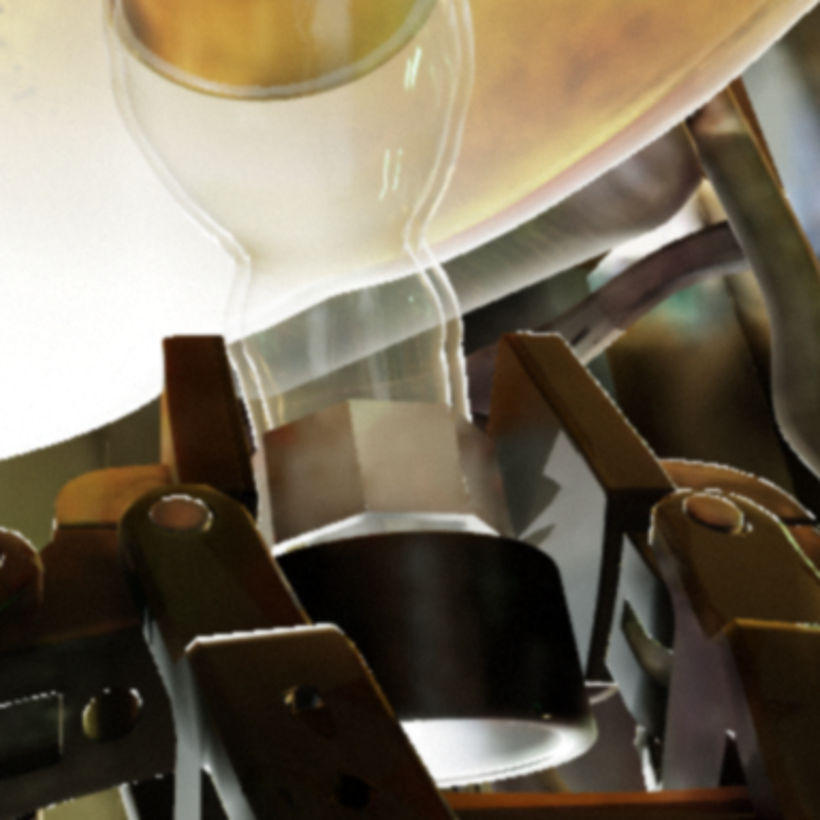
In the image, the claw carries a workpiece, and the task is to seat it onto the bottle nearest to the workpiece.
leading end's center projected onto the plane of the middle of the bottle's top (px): (377, 524)
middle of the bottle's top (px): (386, 571)

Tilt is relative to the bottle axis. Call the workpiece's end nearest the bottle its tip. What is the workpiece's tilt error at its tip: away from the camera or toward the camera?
The tip is off by 7° toward the camera.

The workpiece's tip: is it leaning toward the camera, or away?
toward

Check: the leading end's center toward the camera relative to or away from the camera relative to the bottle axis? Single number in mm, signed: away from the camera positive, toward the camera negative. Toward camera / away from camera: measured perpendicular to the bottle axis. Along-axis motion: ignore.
-11.8

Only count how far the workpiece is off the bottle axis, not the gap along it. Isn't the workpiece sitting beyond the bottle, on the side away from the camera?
No
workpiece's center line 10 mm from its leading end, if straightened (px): (403, 680)
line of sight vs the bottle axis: 66°
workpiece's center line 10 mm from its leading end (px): (401, 684)
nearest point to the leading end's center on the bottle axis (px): (395, 628)
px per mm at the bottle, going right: 8.9
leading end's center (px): (387, 584)
